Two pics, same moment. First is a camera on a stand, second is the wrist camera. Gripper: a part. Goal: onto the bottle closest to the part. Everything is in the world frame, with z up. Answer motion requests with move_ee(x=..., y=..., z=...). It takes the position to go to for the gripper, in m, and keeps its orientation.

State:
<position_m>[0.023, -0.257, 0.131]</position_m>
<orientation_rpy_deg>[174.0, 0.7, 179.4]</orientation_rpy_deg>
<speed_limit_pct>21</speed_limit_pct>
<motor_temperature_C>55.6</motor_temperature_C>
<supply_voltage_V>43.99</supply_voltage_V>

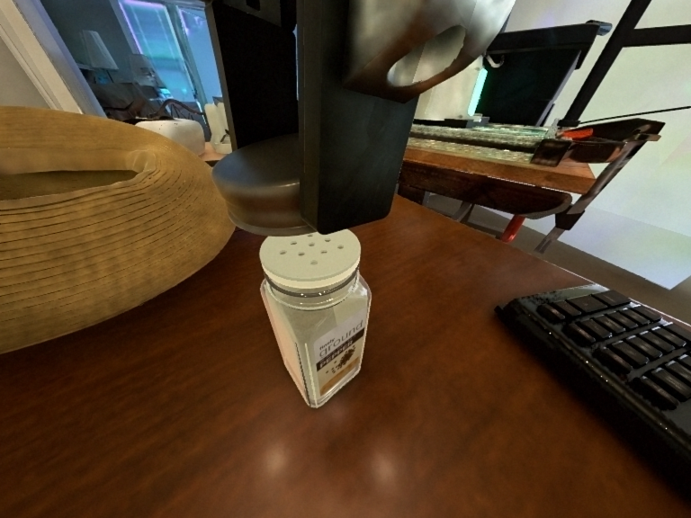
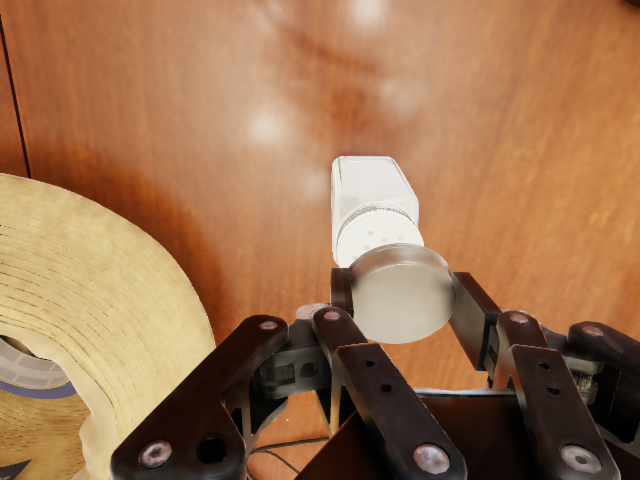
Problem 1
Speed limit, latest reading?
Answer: 21%
